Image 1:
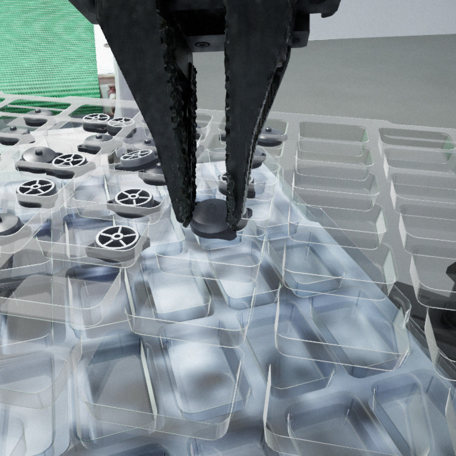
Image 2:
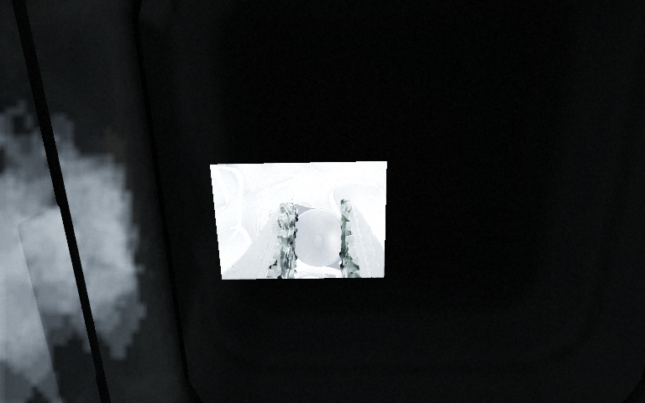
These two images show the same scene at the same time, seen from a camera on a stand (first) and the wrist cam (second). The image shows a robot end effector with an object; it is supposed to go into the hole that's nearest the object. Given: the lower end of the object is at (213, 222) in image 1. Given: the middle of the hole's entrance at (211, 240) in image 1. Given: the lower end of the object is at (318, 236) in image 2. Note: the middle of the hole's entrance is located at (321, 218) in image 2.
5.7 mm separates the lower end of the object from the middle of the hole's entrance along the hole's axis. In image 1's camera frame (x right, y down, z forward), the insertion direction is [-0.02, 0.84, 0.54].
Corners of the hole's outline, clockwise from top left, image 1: (169, 218), (267, 228), (260, 267), (150, 253)
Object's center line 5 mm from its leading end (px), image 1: (212, 213)
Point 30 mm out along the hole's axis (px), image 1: (211, 172)
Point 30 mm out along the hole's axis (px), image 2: (310, 248)
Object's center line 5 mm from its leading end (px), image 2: (318, 238)
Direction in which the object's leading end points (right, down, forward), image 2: [0.00, -0.09, 1.00]
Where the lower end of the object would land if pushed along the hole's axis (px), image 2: (320, 230)
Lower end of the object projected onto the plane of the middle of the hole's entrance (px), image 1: (213, 234)
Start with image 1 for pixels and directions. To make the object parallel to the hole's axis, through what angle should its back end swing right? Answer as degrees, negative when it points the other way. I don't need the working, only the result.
6
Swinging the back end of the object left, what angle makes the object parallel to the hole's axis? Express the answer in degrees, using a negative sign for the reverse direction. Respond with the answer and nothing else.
-6
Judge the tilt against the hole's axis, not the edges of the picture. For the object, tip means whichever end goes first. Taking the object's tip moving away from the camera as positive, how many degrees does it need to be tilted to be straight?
-8°
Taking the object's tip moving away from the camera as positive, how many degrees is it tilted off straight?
8°
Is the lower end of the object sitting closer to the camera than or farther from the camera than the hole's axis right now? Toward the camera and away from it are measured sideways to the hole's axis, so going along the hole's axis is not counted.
Farther
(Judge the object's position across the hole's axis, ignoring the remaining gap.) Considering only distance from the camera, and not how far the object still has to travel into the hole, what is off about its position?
It is too far from the camera
